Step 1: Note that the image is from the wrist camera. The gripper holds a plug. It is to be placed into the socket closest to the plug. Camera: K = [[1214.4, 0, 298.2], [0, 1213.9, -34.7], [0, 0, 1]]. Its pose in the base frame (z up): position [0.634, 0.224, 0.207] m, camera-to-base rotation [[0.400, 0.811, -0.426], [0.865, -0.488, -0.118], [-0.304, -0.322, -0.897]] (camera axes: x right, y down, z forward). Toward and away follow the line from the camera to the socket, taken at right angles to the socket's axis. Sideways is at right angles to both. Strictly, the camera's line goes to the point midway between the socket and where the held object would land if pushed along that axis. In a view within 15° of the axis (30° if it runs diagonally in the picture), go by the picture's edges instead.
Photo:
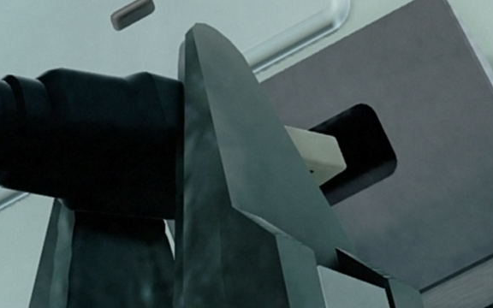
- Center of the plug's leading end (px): (305, 175)
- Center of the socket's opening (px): (329, 162)
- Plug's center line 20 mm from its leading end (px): (193, 156)
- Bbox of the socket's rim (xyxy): [258, 98, 402, 228]
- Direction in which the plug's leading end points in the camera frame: [0.61, 0.24, 0.76]
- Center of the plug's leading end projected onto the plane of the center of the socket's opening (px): (361, 207)
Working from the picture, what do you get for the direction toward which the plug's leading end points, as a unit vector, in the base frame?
[0.11, 0.32, -0.94]
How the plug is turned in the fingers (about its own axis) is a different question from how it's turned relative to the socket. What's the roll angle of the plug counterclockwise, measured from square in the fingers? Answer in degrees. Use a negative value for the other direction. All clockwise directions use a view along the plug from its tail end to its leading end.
-0.2
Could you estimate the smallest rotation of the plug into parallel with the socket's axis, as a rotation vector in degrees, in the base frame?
[-19, 7, 0]
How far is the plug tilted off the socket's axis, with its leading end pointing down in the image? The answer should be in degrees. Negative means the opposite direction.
-12.0
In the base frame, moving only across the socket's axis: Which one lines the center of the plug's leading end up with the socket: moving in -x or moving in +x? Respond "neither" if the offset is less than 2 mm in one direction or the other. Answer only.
-x
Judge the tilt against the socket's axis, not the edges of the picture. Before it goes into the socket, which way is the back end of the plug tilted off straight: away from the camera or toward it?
The back end is tilted 16.1° away from the camera.
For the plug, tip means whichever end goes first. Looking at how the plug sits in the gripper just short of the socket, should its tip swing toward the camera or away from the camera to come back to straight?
Its tip should swing 16.1° away from the camera.
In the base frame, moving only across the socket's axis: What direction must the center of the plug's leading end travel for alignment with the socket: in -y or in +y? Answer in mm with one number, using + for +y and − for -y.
-1.5
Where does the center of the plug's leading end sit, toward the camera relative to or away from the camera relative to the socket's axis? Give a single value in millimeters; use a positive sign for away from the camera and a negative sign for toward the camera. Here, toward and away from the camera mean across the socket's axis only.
-7.5
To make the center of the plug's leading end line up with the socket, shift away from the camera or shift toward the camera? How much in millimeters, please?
7.5 mm away
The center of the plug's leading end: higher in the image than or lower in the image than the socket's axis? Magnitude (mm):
3.1 mm lower
